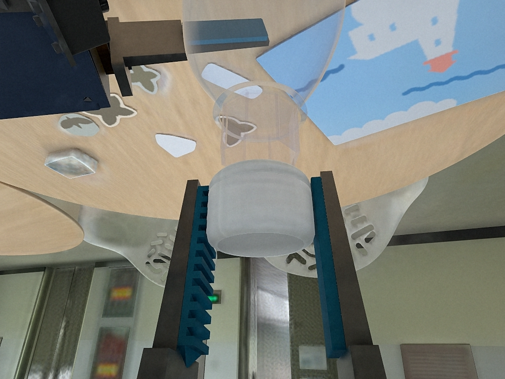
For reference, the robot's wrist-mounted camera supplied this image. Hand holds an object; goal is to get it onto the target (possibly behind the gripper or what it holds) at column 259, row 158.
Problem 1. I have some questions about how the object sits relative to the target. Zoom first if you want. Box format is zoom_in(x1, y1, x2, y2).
zoom_in(180, 100, 380, 300)
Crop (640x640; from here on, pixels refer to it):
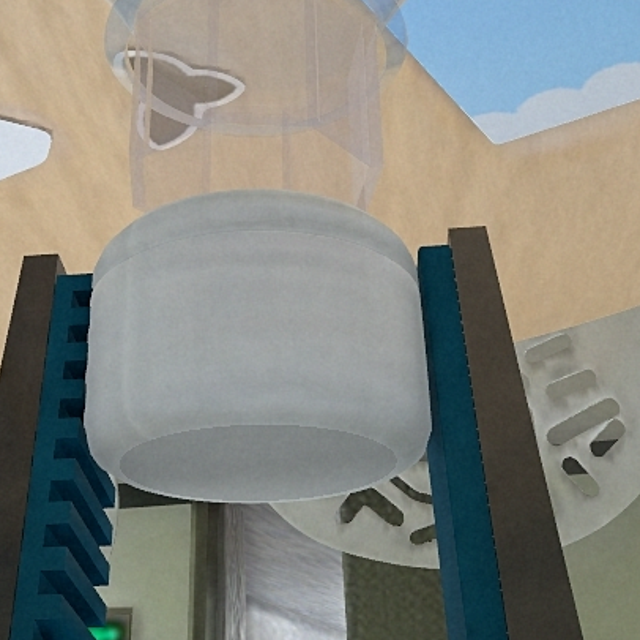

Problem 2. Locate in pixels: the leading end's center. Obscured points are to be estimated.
[253, 261]

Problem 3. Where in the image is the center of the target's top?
[253, 186]

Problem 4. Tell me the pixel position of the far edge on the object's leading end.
[253, 322]

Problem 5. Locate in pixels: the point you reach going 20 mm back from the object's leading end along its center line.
[257, 449]

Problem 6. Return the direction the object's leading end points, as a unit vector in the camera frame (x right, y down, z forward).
[-0.01, -0.90, 0.43]

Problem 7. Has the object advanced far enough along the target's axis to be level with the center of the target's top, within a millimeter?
No

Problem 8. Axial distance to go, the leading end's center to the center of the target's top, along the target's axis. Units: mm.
7.8 mm

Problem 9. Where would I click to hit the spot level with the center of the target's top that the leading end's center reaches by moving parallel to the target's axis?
[253, 195]

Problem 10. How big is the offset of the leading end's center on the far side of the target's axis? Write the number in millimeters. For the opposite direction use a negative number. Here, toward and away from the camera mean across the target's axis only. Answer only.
2.0

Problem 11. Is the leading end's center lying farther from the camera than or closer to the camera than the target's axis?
Farther

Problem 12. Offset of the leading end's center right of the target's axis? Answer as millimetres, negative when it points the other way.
0.0

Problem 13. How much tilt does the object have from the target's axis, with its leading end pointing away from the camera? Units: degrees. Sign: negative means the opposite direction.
1

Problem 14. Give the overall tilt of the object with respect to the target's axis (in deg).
1°
